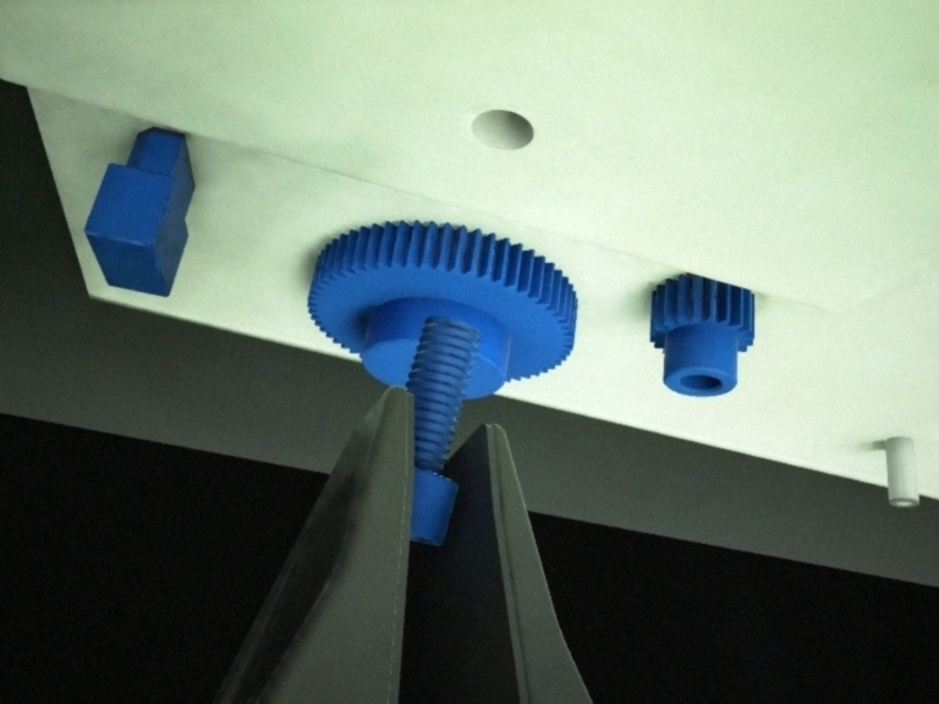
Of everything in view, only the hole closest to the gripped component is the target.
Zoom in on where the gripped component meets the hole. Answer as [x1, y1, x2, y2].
[160, 70, 670, 580]
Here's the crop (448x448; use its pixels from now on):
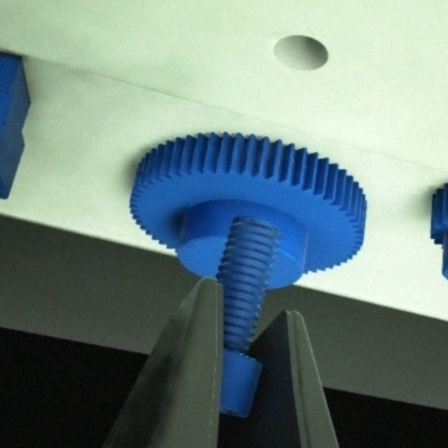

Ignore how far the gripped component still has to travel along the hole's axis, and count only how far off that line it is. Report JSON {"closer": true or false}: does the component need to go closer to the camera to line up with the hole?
{"closer": true}

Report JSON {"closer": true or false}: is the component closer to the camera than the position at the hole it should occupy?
{"closer": false}

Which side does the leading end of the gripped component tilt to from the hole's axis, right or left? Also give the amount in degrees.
7 deg right

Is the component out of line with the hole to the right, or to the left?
left

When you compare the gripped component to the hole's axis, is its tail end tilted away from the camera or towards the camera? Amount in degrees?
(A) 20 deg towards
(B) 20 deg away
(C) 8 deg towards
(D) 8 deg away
D

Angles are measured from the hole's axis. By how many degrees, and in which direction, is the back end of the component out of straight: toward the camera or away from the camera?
8°, away from the camera
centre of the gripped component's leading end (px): (257, 226)
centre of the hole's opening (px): (300, 54)
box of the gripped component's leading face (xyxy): [232, 215, 283, 236]
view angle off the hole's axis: 51 deg
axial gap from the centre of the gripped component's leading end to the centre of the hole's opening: 31 mm
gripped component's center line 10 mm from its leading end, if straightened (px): (247, 286)
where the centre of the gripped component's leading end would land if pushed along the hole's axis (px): (284, 62)
